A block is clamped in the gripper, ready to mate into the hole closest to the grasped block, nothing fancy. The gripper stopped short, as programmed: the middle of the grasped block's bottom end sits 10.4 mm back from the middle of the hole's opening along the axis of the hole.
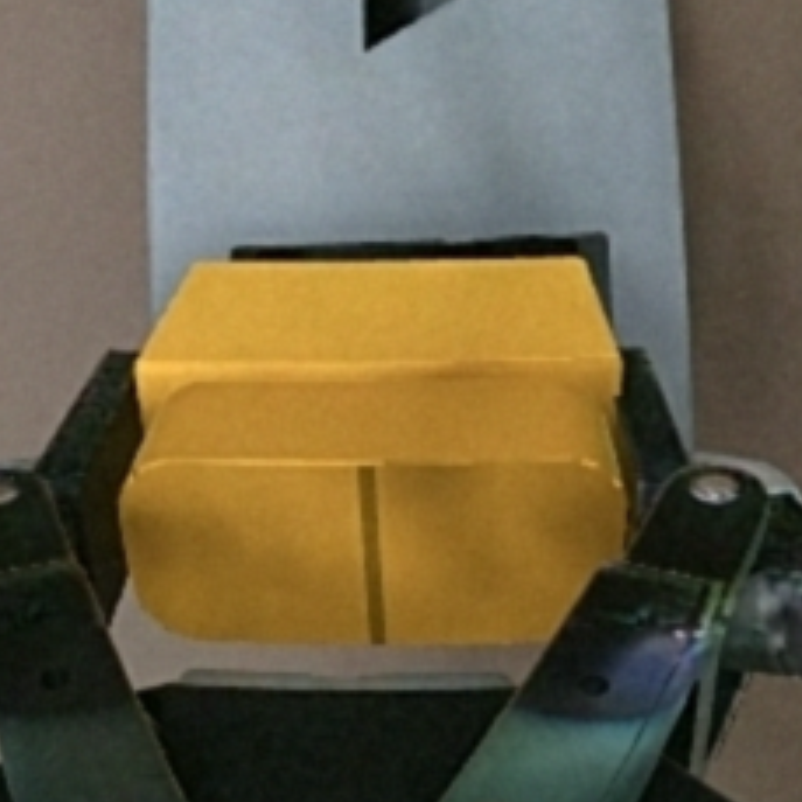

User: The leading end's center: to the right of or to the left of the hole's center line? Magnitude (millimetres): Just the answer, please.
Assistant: Left, 6 mm

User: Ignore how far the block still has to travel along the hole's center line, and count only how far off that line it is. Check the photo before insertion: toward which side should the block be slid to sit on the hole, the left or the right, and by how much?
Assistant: The right, 6 mm

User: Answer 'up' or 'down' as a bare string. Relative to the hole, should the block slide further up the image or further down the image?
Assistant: up

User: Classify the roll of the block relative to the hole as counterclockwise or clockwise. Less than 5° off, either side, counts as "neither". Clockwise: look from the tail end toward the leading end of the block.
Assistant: neither

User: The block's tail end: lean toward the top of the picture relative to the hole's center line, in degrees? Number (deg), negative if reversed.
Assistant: -22

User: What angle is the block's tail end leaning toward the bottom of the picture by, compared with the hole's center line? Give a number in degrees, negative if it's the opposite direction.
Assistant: 22

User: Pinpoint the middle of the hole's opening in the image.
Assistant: (423, 339)

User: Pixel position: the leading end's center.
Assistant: (390, 351)

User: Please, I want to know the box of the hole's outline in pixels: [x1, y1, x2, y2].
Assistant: [229, 230, 617, 443]

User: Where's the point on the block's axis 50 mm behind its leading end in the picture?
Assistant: (374, 527)

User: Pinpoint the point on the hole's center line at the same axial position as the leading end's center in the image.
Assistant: (425, 343)

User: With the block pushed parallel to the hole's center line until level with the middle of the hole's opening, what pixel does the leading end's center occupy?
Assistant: (391, 347)

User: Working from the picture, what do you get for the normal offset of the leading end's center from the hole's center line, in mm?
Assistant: 6 mm
